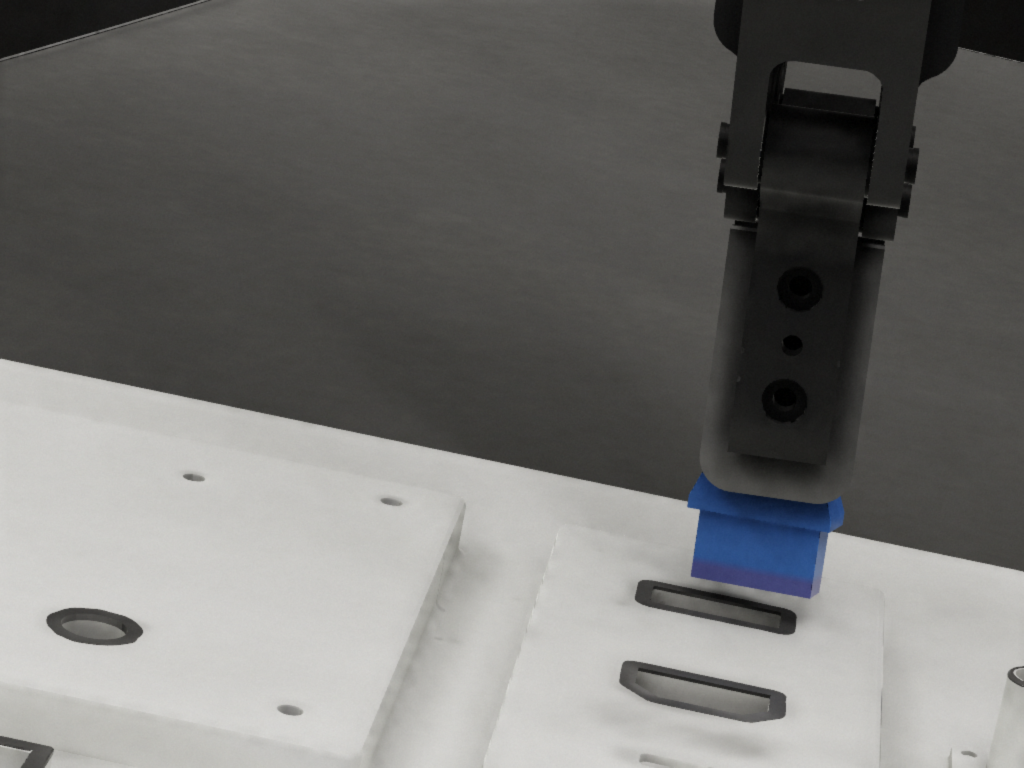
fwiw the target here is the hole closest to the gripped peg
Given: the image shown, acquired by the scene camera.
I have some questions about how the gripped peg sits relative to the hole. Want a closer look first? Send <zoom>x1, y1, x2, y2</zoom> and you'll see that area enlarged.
<zoom>580, 400, 920, 740</zoom>
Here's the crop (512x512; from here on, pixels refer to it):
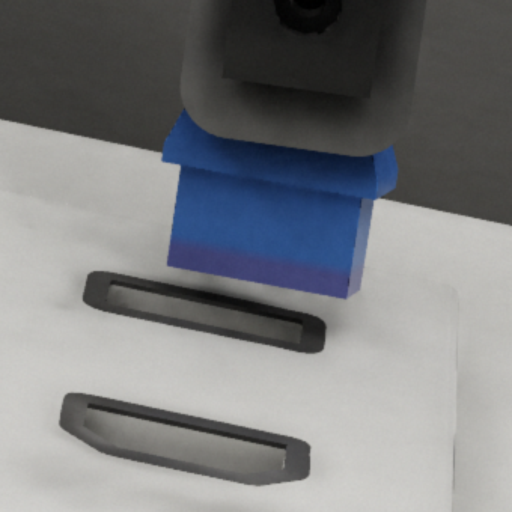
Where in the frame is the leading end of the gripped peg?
(263, 278)
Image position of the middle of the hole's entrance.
(205, 311)
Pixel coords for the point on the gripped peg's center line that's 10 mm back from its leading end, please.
(278, 177)
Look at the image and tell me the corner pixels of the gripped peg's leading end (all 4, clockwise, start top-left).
(166, 266), (181, 256), (360, 290), (347, 299)
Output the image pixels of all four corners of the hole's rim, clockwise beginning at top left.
(110, 279), (304, 319), (301, 344), (104, 303)
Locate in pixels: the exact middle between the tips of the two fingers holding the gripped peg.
(302, 50)
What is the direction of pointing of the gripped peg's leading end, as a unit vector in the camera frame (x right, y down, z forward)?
[-0.13, 0.98, 0.13]
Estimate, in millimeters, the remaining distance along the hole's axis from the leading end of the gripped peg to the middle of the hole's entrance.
3.9 mm
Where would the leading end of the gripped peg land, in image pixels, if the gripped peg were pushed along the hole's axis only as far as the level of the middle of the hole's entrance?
(255, 315)
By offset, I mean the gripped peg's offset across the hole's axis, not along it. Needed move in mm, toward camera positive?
2.2 mm
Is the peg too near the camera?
No
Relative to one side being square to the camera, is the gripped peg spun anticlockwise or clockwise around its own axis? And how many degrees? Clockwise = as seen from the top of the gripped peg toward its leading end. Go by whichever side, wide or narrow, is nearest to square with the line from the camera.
11 degrees clockwise
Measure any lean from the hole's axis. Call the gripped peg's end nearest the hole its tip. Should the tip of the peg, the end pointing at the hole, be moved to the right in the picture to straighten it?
No
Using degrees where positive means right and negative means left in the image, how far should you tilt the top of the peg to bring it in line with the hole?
4°
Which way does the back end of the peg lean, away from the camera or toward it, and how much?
Away from the camera, 8 degrees.
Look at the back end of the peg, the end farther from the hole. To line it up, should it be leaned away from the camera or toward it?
Toward it
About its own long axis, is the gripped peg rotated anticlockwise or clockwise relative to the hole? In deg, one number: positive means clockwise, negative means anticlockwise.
11
